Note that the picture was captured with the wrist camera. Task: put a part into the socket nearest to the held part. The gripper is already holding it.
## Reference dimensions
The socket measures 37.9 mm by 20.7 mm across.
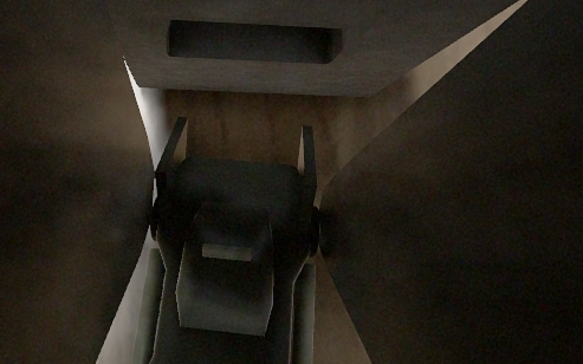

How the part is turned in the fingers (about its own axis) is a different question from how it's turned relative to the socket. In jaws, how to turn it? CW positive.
+9°
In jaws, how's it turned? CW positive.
-9°
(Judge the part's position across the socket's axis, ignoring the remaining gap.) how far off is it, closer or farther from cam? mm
farther, 11 mm
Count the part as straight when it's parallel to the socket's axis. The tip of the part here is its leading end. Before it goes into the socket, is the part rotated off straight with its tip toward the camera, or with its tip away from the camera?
It's rotated with its tip away from the camera.
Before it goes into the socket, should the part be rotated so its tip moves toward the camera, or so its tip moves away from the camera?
It should be rotated so its tip moves toward the camera.
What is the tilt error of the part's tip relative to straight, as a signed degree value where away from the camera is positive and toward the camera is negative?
+9°
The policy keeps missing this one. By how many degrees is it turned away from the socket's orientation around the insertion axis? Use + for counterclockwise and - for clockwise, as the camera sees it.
9°
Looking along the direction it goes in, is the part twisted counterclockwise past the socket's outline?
Yes.
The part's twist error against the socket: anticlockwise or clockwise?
The twist error is anticlockwise.
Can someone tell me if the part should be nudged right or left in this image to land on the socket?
It should be nudged right.
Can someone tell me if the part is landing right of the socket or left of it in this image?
It's landing left of it.
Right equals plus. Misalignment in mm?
-2 mm
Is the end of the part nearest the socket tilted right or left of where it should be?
right
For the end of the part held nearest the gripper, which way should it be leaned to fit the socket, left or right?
right
